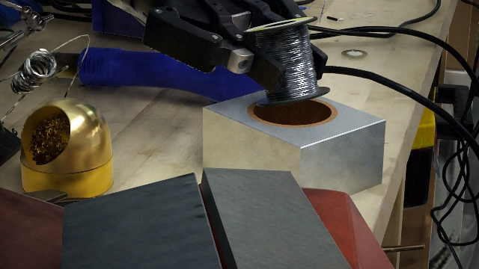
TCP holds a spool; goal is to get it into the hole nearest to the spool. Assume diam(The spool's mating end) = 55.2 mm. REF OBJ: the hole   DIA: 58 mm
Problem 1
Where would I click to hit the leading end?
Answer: (293,97)

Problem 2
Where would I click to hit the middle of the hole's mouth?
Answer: (292,111)

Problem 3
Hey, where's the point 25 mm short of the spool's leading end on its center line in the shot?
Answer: (286,64)

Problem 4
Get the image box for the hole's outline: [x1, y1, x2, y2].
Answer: [253, 98, 331, 125]

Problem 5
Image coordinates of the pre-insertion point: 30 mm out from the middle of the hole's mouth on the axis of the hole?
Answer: (293,72)

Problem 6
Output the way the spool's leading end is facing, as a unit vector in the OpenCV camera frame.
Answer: [0.20, 0.97, 0.16]

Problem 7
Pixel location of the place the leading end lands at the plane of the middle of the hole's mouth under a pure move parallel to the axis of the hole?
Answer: (293,111)

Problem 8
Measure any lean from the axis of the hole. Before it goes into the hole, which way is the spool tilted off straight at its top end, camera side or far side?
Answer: Far side

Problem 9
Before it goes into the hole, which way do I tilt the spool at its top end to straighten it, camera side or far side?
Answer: Camera side

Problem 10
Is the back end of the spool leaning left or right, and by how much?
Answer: Left, 13°

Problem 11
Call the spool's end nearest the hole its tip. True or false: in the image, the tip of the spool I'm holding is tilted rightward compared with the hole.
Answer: True

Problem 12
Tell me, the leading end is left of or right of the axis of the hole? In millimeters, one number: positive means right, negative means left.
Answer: 0.5
